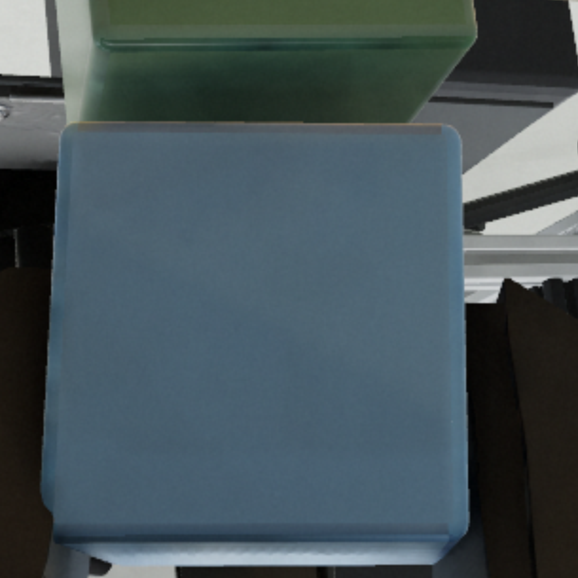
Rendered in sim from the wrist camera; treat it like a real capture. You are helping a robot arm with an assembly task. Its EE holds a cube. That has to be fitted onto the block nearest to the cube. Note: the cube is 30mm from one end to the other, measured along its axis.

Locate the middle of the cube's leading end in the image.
(271, 182)
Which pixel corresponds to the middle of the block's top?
(261, 115)
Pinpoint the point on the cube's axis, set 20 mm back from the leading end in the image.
(267, 425)
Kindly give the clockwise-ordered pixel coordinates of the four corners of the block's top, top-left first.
(92, 44), (487, 40), (384, 167), (69, 178)
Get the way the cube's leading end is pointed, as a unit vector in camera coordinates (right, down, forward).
[0.00, -0.97, 0.24]
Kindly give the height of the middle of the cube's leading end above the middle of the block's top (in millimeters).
6
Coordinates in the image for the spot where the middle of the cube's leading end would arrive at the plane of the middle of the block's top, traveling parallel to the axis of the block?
(263, 115)
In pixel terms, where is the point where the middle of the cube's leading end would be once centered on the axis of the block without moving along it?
(268, 182)
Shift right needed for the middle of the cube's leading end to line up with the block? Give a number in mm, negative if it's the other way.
0
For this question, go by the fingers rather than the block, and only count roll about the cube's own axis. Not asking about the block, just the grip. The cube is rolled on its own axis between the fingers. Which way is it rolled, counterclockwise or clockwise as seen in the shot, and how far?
Counterclockwise, 5.6°
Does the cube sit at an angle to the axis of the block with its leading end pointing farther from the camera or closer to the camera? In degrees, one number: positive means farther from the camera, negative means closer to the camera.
1.5
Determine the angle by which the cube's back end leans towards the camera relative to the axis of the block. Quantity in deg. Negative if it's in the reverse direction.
1.5
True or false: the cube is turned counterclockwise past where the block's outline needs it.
True
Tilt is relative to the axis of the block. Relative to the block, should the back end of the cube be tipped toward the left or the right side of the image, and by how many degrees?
Toward the right side, 7.3 degrees
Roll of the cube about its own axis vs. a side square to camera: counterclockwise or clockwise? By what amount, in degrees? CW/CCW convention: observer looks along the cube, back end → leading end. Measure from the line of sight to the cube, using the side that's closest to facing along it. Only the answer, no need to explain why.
3.6° counterclockwise
